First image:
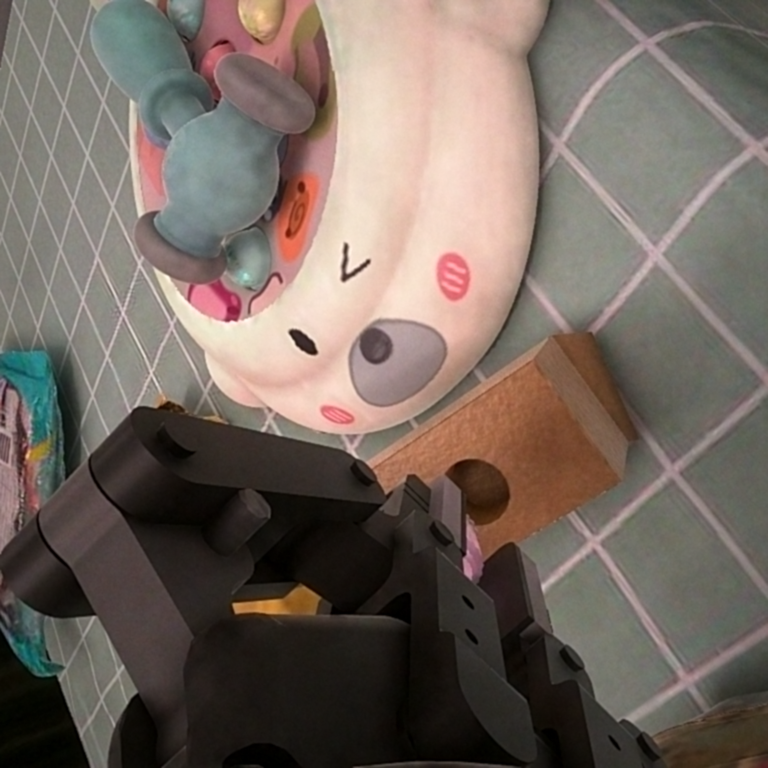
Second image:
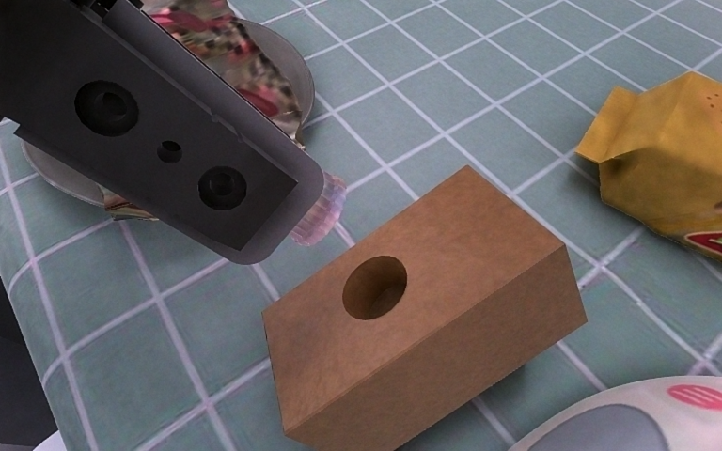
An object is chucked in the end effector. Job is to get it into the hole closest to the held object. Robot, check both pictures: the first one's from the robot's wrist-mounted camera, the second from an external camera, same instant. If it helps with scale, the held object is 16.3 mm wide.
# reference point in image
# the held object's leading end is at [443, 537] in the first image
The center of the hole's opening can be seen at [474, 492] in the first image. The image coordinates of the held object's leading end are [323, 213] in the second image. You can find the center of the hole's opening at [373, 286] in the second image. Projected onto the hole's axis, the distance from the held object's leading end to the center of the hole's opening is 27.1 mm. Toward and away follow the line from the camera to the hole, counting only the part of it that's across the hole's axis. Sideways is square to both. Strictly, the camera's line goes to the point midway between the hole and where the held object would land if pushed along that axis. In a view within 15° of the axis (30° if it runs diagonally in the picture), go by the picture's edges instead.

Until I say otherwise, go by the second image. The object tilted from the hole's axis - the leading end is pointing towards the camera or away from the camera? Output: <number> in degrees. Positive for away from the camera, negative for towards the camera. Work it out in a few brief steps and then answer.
If it were straight, the object would be seen about 56° from end-on
It's seen about 67° from end-on
Its tail end leans 67 - 56 = 11° away from the camera, so its leading end points towards the camera
Answer: -11
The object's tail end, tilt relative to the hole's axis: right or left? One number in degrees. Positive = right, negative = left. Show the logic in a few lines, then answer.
Leading end at [323, 213]
10 mm back along its center line: [284, 189]
If it were straight, that would be at [295, 181]
The difference has a component of 13.3 px left
At about 5.04 px/mm, that's 13.3 / 5.04 = 2.6 mm
Its tail end leans asin(2.6 / 10) = 15° that way, so its leading end points right
Answer: -15
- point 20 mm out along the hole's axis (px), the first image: [457, 519]
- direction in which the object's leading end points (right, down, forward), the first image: [0.00, -0.15, 0.99]
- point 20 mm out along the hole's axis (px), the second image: [331, 241]
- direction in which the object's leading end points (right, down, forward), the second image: [0.74, 0.47, 0.48]
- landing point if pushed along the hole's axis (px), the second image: [381, 278]
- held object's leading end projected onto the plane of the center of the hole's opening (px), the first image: [467, 499]
